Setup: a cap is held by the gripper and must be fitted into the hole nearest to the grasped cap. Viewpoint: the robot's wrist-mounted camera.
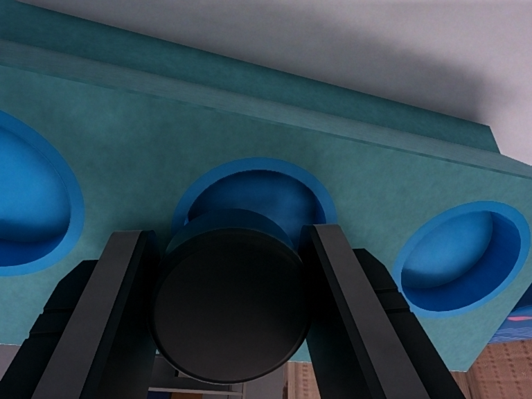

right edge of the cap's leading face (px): (298, 266)
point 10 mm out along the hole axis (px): (260, 263)
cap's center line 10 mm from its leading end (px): (232, 296)

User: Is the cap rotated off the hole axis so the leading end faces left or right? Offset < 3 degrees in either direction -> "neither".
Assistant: neither
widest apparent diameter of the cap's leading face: 138 px
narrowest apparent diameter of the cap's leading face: 127 px
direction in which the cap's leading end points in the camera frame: [-0.11, -0.19, 0.97]
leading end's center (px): (231, 274)
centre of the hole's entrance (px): (256, 236)

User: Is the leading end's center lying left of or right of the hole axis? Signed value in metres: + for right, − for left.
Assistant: -0.0065

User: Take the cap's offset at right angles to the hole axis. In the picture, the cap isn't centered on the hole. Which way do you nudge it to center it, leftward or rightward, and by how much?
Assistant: Rightward, 6.5 mm

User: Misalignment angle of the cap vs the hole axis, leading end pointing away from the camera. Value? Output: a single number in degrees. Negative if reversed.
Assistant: 15
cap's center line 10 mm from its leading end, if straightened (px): (232, 307)
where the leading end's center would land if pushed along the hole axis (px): (231, 258)
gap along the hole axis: 0.0058 m
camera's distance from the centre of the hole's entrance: 7.4 cm

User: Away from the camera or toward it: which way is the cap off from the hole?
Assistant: away

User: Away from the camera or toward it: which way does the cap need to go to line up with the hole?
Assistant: toward
